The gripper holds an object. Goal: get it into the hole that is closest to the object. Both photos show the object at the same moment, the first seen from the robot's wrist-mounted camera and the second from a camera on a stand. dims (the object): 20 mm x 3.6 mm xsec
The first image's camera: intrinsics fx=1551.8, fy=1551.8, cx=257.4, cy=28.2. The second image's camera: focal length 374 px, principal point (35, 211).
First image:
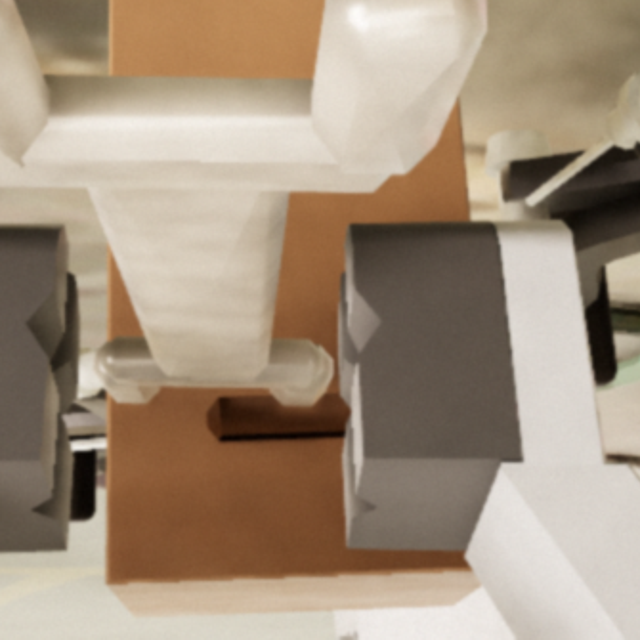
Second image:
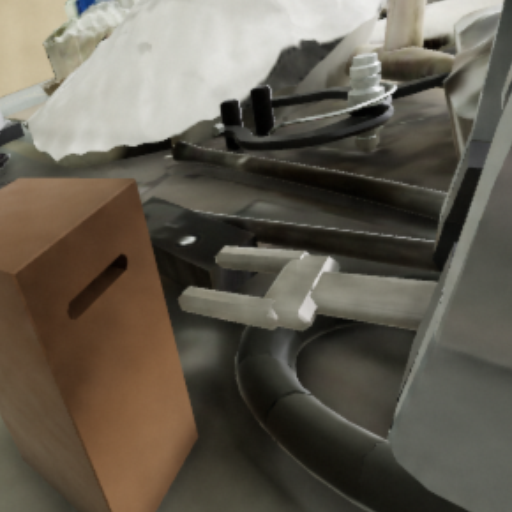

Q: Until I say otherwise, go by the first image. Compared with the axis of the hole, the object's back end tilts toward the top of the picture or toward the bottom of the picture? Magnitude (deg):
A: Down, 5°

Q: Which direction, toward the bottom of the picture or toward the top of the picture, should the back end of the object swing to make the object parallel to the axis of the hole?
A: Up

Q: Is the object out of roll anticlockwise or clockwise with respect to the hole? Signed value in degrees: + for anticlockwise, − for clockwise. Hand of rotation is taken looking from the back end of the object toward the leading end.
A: -3

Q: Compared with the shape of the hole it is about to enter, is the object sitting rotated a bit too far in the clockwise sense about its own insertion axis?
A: Yes

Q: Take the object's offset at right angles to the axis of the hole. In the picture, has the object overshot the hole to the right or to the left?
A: It has overshot to the left.

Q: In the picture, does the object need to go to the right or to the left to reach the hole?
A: It needs to go to the right.

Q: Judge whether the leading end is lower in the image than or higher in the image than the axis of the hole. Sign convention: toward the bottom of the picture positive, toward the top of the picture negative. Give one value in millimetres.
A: 0.7
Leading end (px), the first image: (215, 386)
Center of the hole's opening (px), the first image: (309, 416)
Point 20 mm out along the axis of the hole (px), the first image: (316, 373)
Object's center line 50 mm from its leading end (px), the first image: (203, 289)
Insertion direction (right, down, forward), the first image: [0.00, 0.42, 0.91]
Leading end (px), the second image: (201, 275)
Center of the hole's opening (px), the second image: (99, 284)
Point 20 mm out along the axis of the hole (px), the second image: (189, 310)
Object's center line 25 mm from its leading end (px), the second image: (374, 298)
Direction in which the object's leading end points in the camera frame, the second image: [-0.61, 0.01, 0.79]
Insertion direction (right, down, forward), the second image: [-0.65, -0.07, 0.76]
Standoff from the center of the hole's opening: 17.9 mm
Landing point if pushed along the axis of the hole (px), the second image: (123, 260)
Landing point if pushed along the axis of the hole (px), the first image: (219, 423)

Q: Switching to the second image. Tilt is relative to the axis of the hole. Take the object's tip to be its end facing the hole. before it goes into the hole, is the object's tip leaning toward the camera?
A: no

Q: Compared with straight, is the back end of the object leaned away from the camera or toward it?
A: Toward the camera

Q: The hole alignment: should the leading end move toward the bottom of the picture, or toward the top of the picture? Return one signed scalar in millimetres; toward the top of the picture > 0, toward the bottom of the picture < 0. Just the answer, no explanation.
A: -6.5

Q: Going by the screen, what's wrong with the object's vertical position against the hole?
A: It's high
